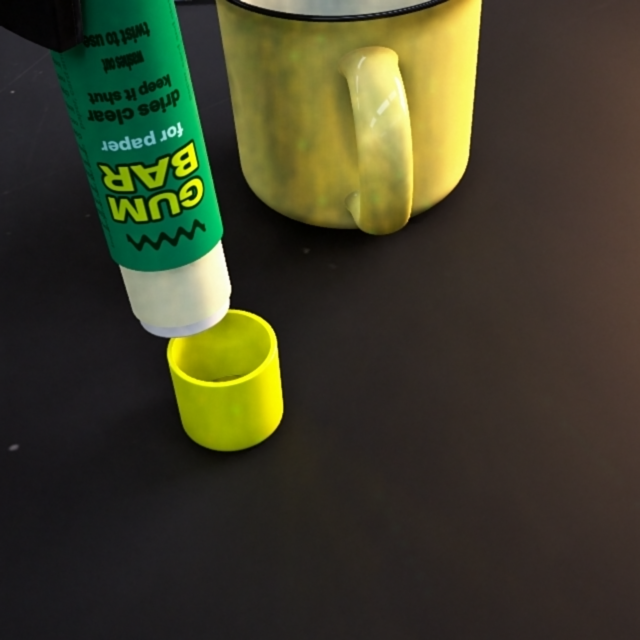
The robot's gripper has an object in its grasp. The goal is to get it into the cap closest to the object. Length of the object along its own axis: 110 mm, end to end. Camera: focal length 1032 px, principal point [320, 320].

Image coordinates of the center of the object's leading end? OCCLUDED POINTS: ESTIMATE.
[185, 311]

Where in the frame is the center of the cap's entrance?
[221, 346]

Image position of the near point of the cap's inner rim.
[228, 381]

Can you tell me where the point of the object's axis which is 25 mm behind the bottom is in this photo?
[165, 234]

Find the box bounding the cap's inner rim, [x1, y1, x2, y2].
[172, 313, 271, 381]

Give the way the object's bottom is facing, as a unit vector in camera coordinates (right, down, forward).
[0.13, 0.79, 0.60]

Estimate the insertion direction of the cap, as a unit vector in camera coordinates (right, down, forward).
[0.05, 0.73, 0.68]

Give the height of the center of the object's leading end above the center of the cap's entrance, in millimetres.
11.8 mm

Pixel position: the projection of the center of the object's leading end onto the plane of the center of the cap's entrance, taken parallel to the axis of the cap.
[190, 342]

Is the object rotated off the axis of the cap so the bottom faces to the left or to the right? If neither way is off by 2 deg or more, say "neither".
Right

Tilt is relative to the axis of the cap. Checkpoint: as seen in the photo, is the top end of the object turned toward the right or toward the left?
left

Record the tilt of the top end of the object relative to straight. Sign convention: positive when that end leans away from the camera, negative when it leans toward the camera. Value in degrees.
7°

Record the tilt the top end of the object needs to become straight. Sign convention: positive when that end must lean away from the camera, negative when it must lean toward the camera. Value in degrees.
-7°

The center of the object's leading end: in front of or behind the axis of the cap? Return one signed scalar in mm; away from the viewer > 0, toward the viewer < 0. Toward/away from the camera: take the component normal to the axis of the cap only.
3.9

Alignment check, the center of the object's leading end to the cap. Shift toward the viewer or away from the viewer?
Toward
